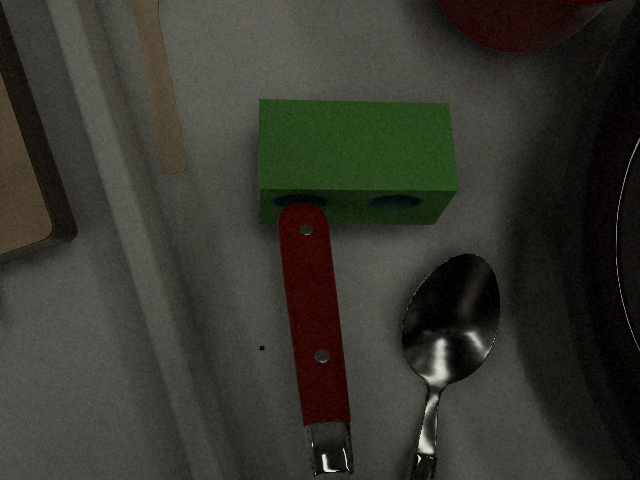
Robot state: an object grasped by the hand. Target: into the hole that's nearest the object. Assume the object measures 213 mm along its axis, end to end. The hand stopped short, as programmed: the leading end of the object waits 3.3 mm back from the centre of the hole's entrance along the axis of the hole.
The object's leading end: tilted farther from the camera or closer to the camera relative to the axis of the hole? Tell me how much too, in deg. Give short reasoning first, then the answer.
If it were straight, the object would be seen about 67° from end-on
It's seen about 48° from end-on
Its rear end leans 67 - 48 = 19° closer to the camera, so its leading end points farther from the camera
Final answer: Farther, 19°

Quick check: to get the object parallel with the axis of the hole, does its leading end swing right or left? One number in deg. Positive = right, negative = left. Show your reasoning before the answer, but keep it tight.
Leading end at (300, 205)
50 mm back along its center line: (313, 317)
If it were straight, that would be at (304, 336)
The difference has a component of 9.9 px right
At about 2.94 px/mm, that's 9.9 / 2.94 = 3.4 mm
Its rear end leans asin(3.4 / 50) = 4° that way, so its leading end points left
Final answer: 4

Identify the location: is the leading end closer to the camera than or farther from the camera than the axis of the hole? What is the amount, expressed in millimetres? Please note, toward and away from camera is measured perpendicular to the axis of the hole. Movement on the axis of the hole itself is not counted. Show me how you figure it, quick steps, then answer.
Leading end at (300, 205), hole at (300, 201)
Gap along the axis ≈ 3.3 mm
Pushed straight in, it lands at (300, 197)
Its miss has a component of 4.2 px closer to the camera
Scale that way ≈ 1.06 px/mm
Offset = 4.2 / 1.06 = 4.0 mm
Final answer: Closer, 4.0 mm

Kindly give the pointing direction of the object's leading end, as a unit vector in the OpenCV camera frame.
[-0.11, -0.77, 0.63]
